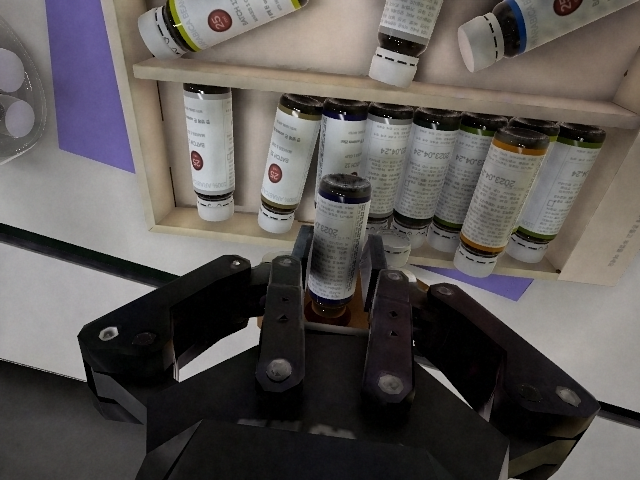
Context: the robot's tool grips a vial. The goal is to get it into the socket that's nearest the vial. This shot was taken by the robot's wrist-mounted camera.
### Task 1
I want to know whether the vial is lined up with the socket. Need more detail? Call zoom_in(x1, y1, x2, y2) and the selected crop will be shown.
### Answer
zoom_in(250, 130, 470, 350)
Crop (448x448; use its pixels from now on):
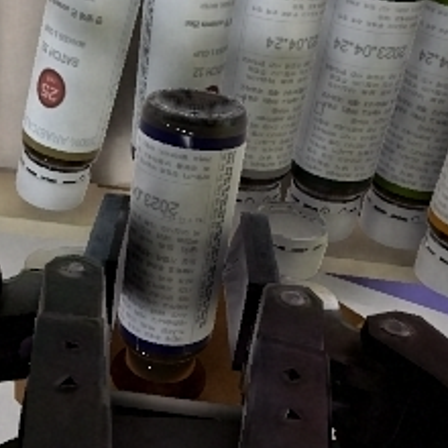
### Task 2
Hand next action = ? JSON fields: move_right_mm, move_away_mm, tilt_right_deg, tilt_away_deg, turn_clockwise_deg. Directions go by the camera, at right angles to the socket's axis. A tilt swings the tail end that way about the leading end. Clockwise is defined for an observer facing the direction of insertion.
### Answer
{"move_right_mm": 0.1, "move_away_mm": -3.7, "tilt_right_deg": 0, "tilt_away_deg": -5, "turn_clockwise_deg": 0}
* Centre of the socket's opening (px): (158, 372)
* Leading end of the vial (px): (160, 360)
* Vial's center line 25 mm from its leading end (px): (171, 278)
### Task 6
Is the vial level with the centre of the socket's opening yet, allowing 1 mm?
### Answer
Yes
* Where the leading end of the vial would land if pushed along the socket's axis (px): (159, 362)
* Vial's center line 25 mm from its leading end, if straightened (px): (171, 283)
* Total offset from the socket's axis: 3.7 mm
